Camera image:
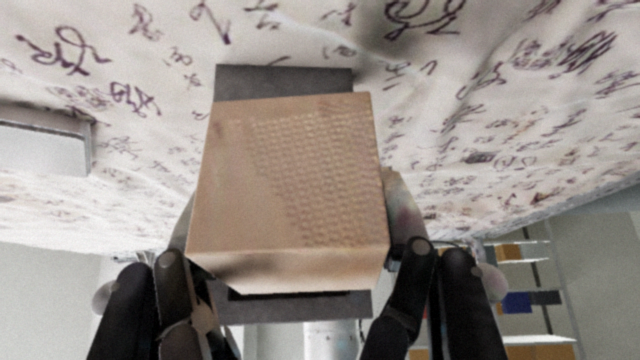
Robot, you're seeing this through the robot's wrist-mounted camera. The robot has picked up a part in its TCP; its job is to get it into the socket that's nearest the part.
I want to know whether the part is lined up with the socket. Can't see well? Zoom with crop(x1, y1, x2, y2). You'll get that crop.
crop(170, 100, 430, 360)
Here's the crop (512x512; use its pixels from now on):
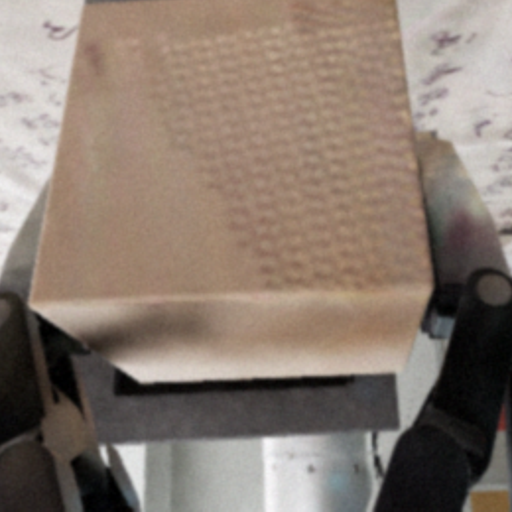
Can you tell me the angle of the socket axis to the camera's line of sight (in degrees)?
9°
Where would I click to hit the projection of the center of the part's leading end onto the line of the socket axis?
[236, 259]
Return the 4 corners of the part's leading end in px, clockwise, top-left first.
[159, 154], [381, 141], [405, 373], [139, 383]
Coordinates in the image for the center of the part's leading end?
[270, 252]
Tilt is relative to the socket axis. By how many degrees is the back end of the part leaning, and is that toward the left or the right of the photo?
10°, toward the left.
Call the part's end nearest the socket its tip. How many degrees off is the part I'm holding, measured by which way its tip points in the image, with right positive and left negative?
10°
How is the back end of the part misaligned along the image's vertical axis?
Tilted up
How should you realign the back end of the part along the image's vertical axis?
Tilt it down
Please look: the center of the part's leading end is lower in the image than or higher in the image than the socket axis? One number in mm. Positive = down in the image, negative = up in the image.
-1.7
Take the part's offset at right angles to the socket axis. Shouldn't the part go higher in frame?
No
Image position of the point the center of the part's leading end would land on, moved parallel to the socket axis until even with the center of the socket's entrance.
[265, 265]
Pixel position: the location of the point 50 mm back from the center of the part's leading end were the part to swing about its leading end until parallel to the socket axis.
[289, 198]
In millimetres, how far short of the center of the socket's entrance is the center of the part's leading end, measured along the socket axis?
Unclear when looking along the axis: probably 11 to 30 mm. A side view would settle it.
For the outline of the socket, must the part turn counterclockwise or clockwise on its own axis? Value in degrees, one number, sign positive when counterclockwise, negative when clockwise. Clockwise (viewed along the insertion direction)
+1
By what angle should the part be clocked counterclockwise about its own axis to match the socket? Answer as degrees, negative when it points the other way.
+1
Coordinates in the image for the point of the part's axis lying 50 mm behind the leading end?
[240, 151]
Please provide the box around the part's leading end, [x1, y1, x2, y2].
[139, 141, 405, 383]
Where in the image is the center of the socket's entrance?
[235, 271]
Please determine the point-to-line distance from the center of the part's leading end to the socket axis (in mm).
8.4 mm
